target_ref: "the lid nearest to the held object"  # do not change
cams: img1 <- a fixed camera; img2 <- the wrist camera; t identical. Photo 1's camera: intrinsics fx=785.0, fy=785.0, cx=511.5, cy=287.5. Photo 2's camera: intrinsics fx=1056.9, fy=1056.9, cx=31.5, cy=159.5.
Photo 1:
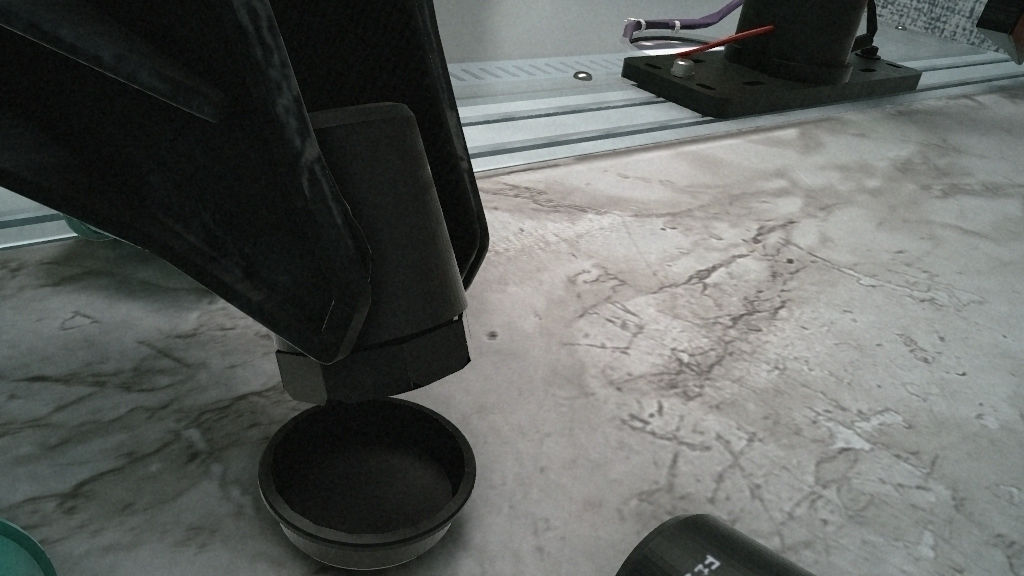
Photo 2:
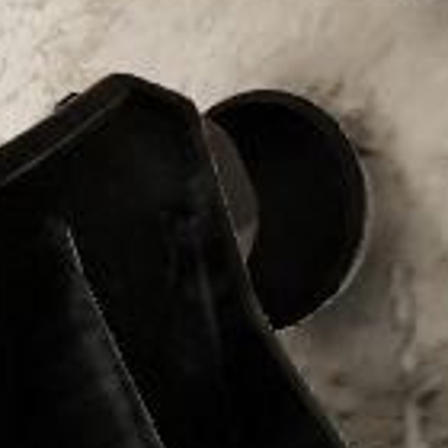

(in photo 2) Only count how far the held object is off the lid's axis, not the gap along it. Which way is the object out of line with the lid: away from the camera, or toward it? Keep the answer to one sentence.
It is out of line away from the camera.
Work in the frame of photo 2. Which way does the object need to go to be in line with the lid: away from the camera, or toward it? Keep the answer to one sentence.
It needs to go toward the camera.
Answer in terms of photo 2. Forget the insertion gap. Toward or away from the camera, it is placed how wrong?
Too far away from the camera
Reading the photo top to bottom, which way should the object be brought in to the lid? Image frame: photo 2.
Toward the top
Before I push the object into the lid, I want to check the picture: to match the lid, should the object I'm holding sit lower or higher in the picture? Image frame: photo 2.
higher
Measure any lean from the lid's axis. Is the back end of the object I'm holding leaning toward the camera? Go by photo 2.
Yes.
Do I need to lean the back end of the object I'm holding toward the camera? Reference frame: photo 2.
No.
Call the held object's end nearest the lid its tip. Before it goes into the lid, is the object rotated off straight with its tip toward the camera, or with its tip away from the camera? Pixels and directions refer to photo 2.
It's rotated with its tip away from the camera.
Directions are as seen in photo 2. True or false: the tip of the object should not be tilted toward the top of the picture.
True
